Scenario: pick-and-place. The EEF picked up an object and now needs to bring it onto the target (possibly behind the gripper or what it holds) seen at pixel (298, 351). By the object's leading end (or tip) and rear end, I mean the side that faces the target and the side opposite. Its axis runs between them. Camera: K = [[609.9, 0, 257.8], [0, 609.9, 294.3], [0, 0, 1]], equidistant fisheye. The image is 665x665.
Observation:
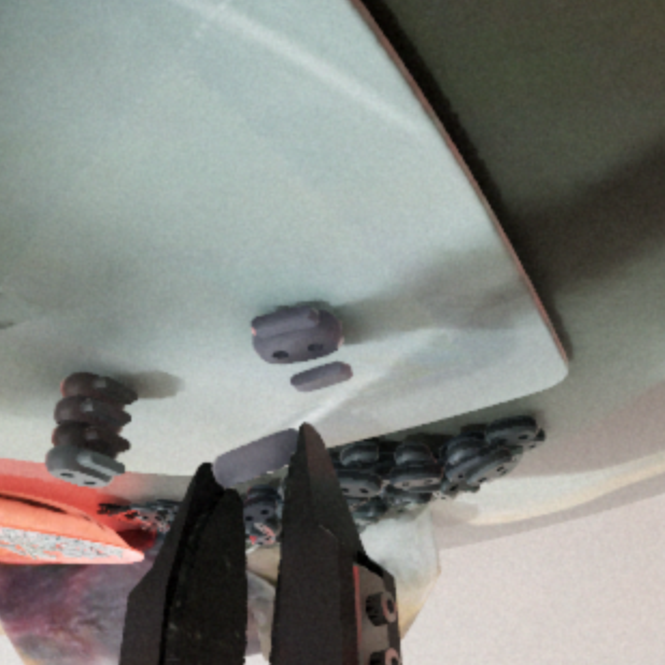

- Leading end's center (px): (254, 443)
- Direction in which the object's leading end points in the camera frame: [-0.35, -0.89, 0.29]
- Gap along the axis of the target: 23.0 mm
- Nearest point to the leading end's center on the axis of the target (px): (302, 443)
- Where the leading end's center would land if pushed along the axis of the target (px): (253, 349)
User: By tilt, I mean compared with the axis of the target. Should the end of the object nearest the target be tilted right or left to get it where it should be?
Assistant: right
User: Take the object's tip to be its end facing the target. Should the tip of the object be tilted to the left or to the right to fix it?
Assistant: The tip should be tilted to the right.
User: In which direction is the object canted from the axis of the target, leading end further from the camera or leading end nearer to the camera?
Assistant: Nearer
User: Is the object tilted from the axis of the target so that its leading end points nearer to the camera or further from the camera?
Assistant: Nearer
